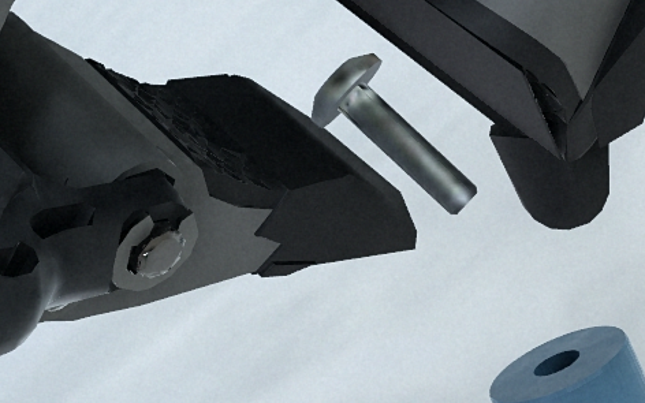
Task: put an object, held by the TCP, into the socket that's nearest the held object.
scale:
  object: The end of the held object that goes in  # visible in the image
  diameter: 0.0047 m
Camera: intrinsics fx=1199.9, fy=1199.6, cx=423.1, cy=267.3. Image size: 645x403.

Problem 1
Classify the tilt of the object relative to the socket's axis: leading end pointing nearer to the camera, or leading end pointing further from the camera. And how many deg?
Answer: 10° nearer
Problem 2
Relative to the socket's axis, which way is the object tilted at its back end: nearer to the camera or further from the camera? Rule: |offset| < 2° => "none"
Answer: Further
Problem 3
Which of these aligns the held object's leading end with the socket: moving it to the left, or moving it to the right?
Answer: Right
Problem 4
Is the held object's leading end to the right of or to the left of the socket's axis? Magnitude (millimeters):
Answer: 1.6 mm left
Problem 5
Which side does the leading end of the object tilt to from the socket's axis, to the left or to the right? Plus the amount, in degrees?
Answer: 22° right
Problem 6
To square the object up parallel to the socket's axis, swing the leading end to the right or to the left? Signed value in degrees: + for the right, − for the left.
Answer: -22
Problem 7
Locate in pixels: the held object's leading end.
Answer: (467, 203)
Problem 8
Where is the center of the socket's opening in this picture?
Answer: (556, 363)
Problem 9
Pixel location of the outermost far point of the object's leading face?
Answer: (467, 202)
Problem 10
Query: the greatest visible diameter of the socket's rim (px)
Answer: 51
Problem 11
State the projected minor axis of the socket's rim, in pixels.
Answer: 17
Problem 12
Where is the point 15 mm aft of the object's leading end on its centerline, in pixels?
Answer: (379, 121)
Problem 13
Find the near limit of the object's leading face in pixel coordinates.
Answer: (466, 204)
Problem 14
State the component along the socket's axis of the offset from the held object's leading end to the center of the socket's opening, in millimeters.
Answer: 23.8
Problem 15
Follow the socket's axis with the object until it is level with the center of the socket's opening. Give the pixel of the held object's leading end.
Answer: (544, 366)
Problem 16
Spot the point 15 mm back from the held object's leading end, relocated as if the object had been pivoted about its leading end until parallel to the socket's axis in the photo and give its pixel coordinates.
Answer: (415, 95)
